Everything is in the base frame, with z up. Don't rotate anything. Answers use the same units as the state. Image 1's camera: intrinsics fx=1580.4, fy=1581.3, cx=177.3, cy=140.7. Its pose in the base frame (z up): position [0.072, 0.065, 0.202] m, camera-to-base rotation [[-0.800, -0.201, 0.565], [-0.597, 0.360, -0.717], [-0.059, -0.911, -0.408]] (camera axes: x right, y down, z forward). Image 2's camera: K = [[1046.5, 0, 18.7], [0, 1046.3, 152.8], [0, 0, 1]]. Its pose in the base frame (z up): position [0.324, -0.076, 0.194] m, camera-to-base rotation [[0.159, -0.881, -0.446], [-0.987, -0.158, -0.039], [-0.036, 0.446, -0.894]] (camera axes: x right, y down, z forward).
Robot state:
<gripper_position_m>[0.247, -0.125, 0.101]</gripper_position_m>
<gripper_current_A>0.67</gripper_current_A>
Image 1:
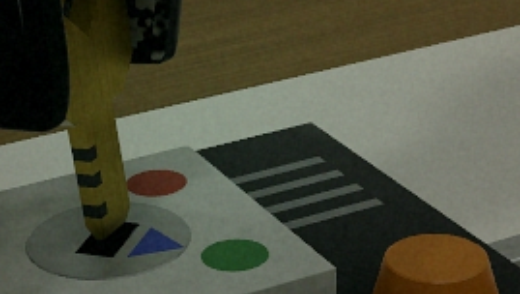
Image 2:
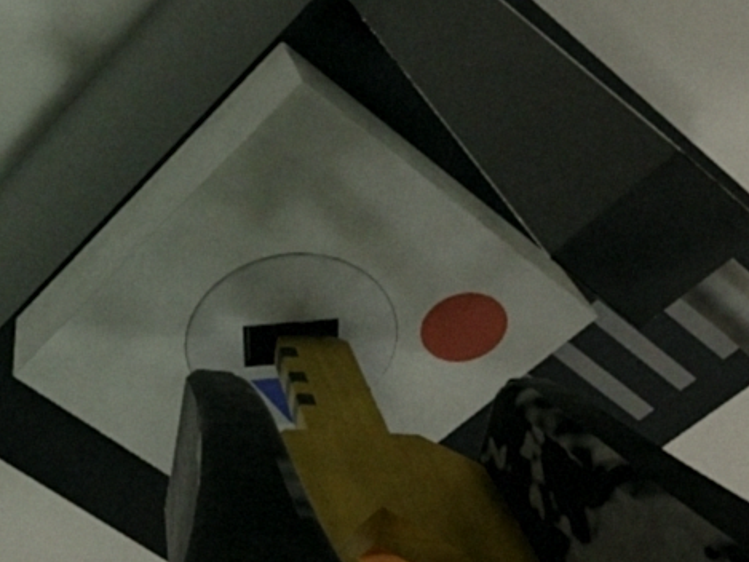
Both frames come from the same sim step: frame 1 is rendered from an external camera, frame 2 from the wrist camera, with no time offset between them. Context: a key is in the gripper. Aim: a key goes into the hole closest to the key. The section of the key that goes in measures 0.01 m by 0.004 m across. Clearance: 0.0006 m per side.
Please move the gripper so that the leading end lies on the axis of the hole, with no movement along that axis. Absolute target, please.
[0.246, -0.123, 0.101]
